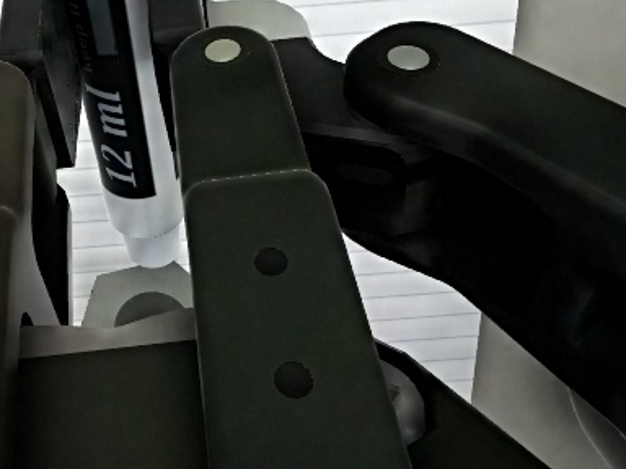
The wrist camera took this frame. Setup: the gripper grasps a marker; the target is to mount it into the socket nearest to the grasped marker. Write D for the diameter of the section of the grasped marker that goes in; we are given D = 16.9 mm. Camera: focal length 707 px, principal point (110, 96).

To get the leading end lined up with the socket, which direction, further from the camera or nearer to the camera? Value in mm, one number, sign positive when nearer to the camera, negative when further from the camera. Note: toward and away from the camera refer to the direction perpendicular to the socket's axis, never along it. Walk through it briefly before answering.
Leading end at (154, 245), socket at (152, 328)
Gap along the axis ≈ 20.8 mm
Pushed straight in, it lands at (152, 288)
Its miss has a component of 39.9 px further from the camera
Scale that way ≈ 4.0 px/mm
Offset = 39.9 / 4.0 = 10.0 mm
=> 10.0

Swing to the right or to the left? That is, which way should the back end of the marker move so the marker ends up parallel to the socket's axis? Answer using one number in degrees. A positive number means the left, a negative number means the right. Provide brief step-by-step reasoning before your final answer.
Leading end at (154, 245)
50 mm back along its center line: (121, 62)
If it were straight, that would be at (157, 98)
The difference has a component of 38.3 px to the left
At about 5.81 px/mm, that's 38.3 / 5.81 = 6.6 mm
Its back end leans asin(6.6 / 50) = 8° that way, so its leading end points to the right
=> -8

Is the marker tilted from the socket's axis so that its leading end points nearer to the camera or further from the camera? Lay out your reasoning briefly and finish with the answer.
If it were straight, the marker would be seen about 29° from end-on
It's seen about 40° from end-on
Its back end leans 40 - 29 = 11° further from the camera, so its leading end points nearer to the camera
=> Nearer

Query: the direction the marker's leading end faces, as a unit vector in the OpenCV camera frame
[0.15, 0.78, 0.61]

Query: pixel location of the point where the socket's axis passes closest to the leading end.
(154, 288)
